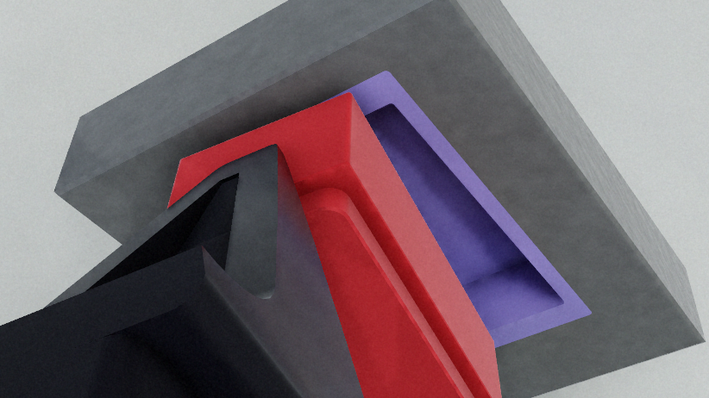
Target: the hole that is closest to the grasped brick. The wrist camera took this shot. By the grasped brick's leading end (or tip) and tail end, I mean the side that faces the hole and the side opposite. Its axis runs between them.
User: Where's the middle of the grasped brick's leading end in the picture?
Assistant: (349, 257)

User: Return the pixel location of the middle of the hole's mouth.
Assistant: (412, 244)

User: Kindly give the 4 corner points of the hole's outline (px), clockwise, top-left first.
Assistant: (237, 177), (392, 102), (565, 303), (428, 352)

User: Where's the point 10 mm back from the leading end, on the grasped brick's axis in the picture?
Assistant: (348, 297)

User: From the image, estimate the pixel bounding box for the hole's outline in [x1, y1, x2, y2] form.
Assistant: [237, 102, 565, 352]

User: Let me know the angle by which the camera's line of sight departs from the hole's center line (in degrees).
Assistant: 50

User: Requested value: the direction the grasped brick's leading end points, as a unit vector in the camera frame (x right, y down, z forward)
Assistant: [-0.02, -0.59, 0.81]

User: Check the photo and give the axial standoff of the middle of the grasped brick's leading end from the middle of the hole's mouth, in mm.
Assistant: 8

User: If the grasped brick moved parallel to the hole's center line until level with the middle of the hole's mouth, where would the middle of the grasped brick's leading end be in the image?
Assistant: (350, 224)

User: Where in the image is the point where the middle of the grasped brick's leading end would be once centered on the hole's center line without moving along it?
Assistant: (413, 277)

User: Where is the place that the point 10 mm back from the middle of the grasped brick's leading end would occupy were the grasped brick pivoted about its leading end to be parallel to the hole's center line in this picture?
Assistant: (347, 302)

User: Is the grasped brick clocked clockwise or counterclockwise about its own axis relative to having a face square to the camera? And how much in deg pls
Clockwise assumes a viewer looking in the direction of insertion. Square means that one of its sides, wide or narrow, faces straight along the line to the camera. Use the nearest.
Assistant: 27 degrees counterclockwise

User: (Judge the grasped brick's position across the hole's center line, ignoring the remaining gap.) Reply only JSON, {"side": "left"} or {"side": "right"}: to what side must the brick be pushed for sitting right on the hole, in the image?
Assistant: {"side": "right"}

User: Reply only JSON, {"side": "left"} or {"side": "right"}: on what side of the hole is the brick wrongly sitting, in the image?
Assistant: {"side": "left"}

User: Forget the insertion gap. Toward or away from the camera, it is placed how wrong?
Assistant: Too much toward the camera

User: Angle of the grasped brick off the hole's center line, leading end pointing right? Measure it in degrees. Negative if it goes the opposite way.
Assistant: -1

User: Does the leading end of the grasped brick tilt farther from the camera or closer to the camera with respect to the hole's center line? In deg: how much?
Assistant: 9 degrees farther

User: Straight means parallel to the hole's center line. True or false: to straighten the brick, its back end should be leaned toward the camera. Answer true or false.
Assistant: false

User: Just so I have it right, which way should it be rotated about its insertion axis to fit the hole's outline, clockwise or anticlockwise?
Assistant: Anticlockwise

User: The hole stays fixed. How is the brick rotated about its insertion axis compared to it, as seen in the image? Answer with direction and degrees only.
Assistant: clockwise 8 degrees

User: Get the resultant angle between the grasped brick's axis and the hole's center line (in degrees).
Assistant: 9
